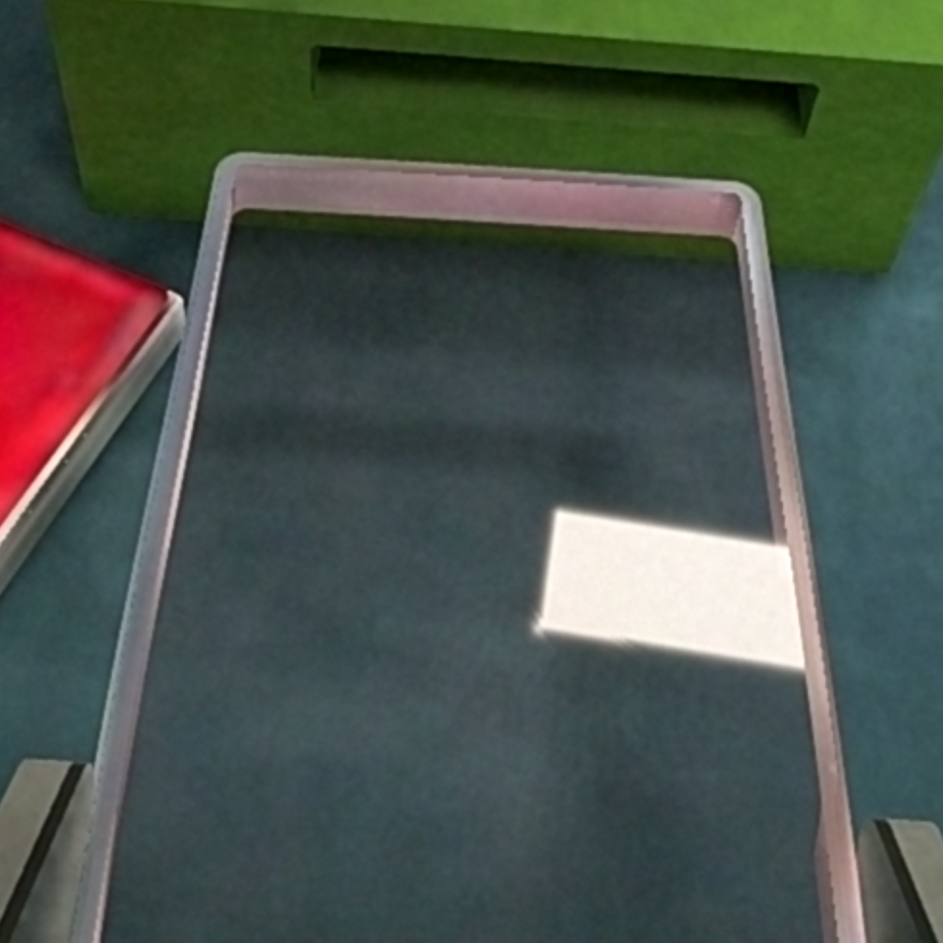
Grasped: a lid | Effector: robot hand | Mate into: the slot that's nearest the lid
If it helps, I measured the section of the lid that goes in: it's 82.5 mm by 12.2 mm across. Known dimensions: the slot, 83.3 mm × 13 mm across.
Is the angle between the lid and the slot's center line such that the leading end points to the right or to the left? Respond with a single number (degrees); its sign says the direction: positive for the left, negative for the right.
1.3
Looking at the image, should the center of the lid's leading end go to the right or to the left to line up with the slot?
Right
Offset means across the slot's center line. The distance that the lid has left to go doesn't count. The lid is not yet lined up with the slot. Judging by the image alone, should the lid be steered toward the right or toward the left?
Toward the right
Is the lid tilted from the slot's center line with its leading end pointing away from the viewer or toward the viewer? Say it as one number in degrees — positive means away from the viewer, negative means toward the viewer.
0.5
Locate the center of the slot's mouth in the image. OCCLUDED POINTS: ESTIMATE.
(563, 92)
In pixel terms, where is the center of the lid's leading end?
(488, 188)
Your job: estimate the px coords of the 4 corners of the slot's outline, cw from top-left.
(309, 43), (822, 84), (803, 138), (311, 100)
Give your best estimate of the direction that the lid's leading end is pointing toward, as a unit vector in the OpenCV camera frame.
[0.02, -0.74, 0.67]
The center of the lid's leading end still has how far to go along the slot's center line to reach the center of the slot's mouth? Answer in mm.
22 mm
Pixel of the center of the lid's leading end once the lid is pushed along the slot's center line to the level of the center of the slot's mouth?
(493, 87)
